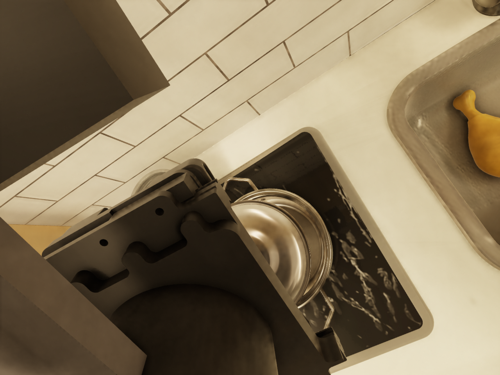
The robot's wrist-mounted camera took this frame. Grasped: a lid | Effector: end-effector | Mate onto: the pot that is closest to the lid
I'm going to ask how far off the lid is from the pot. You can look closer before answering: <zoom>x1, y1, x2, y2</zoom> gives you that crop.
<zoom>160, 120, 410, 370</zoom>
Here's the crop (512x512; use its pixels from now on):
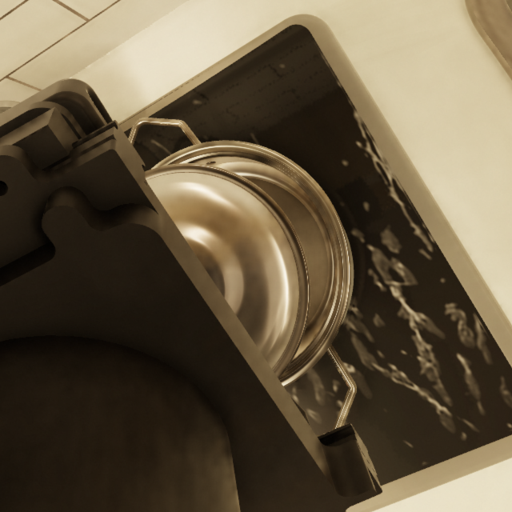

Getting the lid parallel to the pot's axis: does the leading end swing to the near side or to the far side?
near side

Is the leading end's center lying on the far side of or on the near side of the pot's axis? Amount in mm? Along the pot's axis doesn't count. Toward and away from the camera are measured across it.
far side, 9.0 mm

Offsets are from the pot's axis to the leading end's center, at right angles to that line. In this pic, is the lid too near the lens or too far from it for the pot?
Too far
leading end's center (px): (184, 285)
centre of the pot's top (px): (220, 265)
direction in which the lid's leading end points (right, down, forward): [0.25, 0.17, 0.95]
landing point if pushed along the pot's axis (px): (201, 282)
